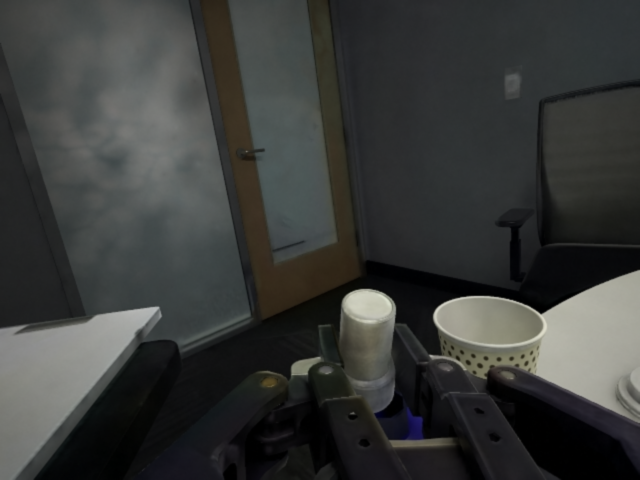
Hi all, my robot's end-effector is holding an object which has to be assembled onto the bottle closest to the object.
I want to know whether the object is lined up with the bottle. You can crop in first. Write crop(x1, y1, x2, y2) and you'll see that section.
crop(280, 250, 460, 430)
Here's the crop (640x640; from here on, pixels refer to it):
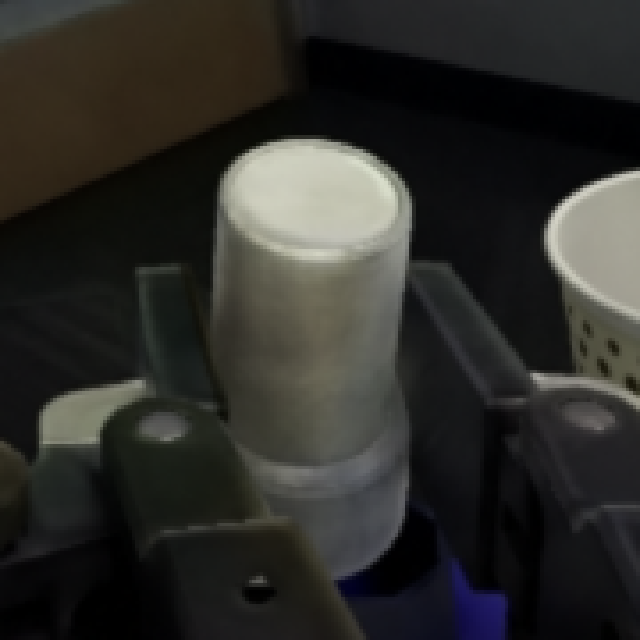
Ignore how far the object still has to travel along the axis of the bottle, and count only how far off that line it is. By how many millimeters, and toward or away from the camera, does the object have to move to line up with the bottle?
2.4 mm toward the camera.
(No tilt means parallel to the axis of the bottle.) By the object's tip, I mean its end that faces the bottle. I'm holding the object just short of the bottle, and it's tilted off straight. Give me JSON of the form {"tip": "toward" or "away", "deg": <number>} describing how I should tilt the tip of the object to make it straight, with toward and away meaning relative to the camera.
{"tip": "toward", "deg": 14}
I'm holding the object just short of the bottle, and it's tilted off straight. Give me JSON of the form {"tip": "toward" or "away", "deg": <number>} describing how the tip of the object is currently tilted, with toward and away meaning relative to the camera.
{"tip": "away", "deg": 14}
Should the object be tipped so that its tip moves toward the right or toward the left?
Its tip should move toward the right.
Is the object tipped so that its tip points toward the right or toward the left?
Its tip points toward the left.
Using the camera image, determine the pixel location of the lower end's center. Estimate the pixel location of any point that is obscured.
(289, 486)
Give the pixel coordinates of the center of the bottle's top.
(361, 543)
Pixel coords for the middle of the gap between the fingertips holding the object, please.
(287, 333)
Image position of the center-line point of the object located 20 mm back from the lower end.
(300, 371)
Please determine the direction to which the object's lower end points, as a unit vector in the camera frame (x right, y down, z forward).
[-0.01, 0.88, 0.47]
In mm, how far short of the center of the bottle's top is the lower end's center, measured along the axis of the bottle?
7.3 mm
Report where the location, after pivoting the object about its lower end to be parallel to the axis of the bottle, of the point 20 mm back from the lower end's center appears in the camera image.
(272, 346)
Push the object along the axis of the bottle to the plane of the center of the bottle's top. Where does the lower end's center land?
(296, 535)
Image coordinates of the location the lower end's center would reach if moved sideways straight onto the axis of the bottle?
(355, 493)
